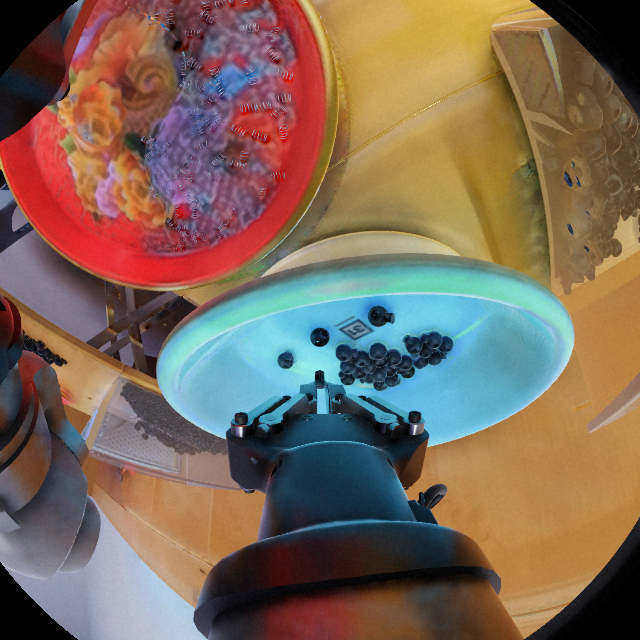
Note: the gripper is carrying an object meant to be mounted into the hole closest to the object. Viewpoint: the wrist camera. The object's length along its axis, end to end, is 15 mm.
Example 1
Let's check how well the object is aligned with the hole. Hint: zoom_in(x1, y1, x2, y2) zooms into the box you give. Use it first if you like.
zoom_in(260, 310, 360, 410)
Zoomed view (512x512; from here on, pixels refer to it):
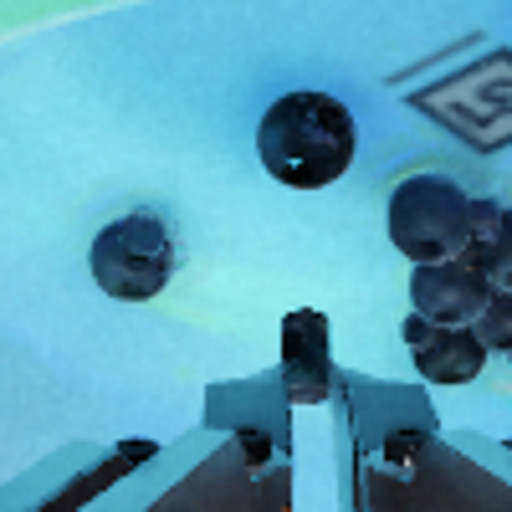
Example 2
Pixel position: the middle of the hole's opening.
(306, 172)
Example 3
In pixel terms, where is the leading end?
(305, 309)
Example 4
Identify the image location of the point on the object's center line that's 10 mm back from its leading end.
(306, 363)
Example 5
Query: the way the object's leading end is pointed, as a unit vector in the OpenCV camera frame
[-0.02, -0.80, 0.60]
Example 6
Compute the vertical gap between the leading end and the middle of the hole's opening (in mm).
26
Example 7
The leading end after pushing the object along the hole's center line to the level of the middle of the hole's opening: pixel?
(305, 178)
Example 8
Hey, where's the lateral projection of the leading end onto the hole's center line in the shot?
(306, 304)
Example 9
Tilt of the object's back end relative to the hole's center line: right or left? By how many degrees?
1° right
